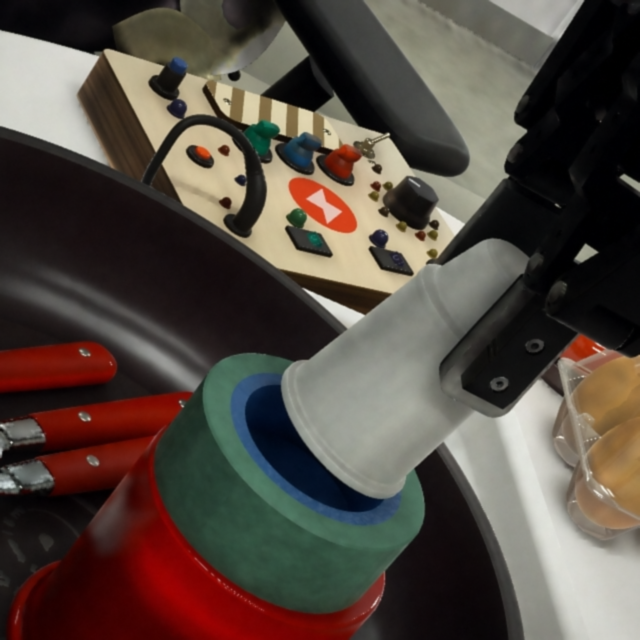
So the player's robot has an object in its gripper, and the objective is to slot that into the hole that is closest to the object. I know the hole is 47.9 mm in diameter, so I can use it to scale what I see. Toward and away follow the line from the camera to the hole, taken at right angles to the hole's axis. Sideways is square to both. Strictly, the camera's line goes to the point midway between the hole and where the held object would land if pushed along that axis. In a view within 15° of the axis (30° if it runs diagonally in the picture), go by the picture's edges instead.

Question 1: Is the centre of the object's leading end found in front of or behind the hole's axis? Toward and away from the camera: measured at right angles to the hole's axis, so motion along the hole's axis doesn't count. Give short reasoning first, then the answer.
Leading end at (341, 431), hole at (317, 446)
Gap along the axis ≈ 7.8 mm
Pushed straight in, it lands at (325, 449)
Its miss has a component of 3.0 px away from the viewer
Scale that way ≈ 1.82 px/mm
Offset = 3.0 / 1.82 = 1.6 mm
Final answer: behind

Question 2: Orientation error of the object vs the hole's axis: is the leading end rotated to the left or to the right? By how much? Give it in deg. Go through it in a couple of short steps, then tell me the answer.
Leading end at (341, 431)
50 mm back along its center line: (469, 321)
If it were straight, that would be at (444, 305)
The difference has a component of 30.6 px to the right
At about 3.75 px/mm, that's 30.6 / 3.75 = 8.2 mm
Its top leans asin(8.2 / 50) = 9° that way, so its leading end points to the left
Final answer: 9 degrees left

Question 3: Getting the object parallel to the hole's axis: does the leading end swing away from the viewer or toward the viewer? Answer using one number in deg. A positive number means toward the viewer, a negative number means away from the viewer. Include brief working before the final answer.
If it were straight, the object would be seen about 60° from end-on
It's seen about 65° from end-on
Its top leans 65 - 60 = 5° away from the viewer, so its leading end points toward the viewer
Final answer: -5
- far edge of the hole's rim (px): (344, 414)
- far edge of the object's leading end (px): (361, 403)
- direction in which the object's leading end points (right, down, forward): [-0.69, 0.61, 0.39]
